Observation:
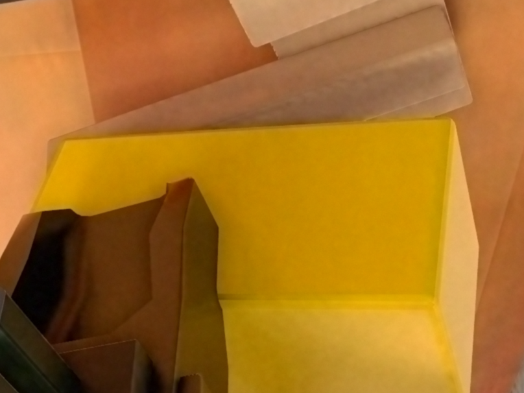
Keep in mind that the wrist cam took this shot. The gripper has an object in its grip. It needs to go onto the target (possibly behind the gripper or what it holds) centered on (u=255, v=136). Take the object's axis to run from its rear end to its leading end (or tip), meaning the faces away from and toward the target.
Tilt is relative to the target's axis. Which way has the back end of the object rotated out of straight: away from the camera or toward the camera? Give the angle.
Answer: Away from the camera, 2°
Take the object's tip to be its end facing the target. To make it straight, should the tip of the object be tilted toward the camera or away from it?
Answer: The tip should be tilted 2° away from the camera.
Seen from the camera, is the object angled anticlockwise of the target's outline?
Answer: No
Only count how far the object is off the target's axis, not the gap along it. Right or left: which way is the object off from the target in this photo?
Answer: It's off to the right.
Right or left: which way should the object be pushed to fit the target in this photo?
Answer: It should be pushed to the left.
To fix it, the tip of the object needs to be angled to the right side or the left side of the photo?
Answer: It needs to be angled to the left side.
